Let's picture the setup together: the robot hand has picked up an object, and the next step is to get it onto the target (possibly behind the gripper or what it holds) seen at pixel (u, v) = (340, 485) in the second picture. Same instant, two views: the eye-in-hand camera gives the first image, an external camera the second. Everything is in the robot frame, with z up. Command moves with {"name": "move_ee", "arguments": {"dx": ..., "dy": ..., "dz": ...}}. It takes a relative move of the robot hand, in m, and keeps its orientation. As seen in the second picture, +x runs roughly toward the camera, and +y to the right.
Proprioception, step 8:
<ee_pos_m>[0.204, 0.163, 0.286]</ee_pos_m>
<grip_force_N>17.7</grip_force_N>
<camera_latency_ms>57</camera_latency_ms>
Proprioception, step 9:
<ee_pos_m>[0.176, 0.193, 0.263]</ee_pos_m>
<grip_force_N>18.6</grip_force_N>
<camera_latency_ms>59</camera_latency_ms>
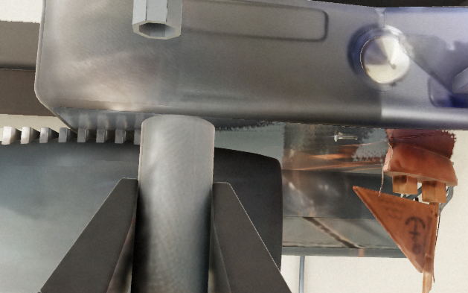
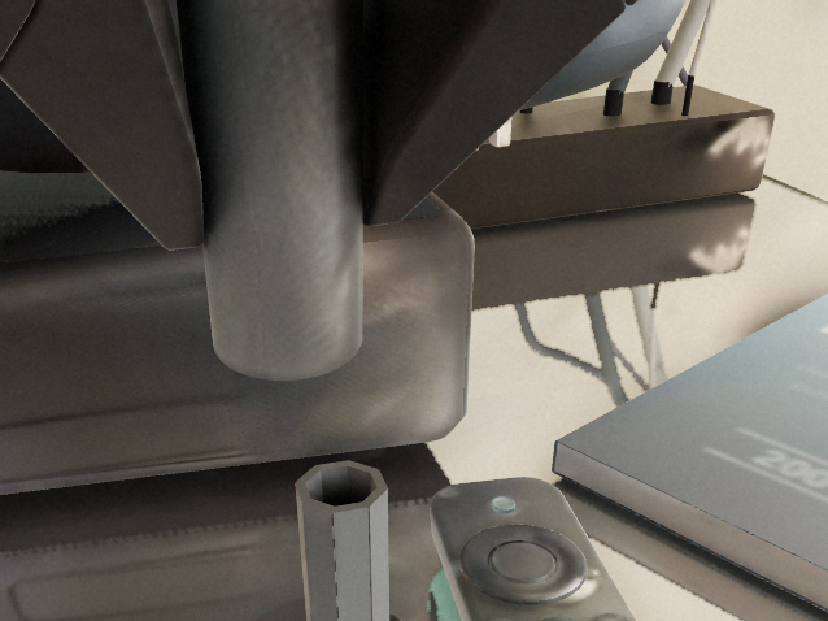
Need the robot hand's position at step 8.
[0.204, 0.163, 0.286]
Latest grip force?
18.6 N
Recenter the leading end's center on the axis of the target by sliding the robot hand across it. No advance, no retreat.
{"name": "move_ee", "arguments": {"dx": -0.009, "dy": 0.005, "dz": 0.000}}
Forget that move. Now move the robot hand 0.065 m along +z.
{"name": "move_ee", "arguments": {"dx": 0.000, "dy": 0.000, "dz": 0.065}}
